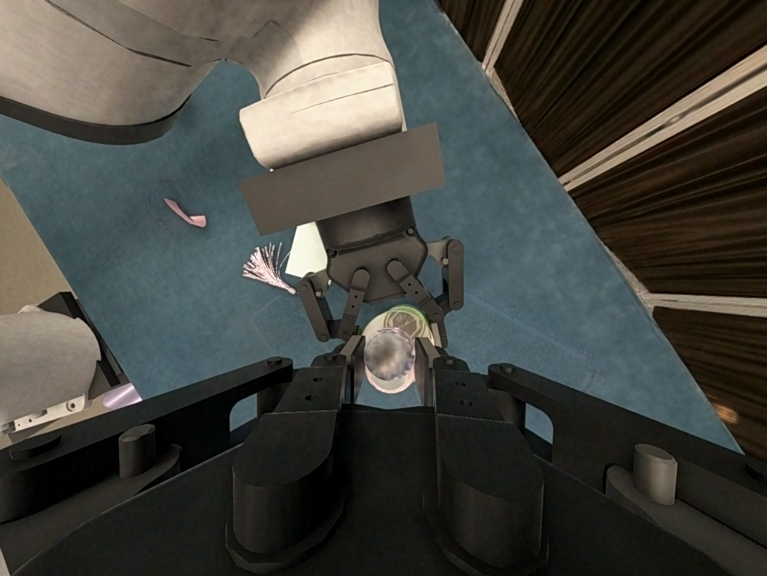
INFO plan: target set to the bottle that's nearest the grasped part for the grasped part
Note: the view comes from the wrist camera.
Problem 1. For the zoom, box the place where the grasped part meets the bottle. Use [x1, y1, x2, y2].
[320, 270, 480, 430]
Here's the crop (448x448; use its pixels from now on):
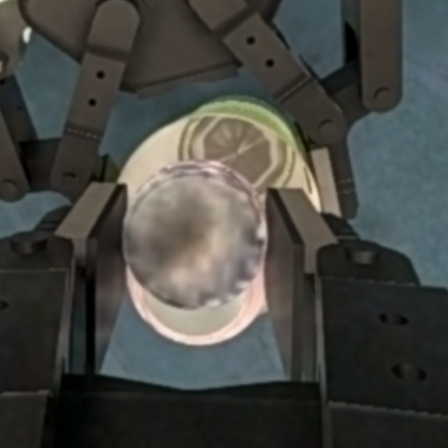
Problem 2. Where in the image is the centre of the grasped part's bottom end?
(196, 229)
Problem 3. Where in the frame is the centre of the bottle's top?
(194, 285)
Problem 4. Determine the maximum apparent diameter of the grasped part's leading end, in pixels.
142 px
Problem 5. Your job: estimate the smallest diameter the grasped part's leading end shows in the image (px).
139 px
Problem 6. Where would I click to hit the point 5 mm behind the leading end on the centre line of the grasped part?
(196, 236)
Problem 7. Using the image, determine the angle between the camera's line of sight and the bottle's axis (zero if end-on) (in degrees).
21°
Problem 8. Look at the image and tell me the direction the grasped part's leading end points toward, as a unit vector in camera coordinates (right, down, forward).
[0.03, -0.03, 1.00]
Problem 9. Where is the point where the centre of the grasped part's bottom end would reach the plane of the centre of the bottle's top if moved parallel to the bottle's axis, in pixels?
(197, 221)
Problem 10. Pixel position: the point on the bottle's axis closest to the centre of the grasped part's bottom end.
(192, 295)
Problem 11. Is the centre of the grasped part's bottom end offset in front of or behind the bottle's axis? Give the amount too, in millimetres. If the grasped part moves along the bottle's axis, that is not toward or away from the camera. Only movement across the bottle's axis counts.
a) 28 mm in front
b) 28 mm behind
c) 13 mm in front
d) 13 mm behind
c
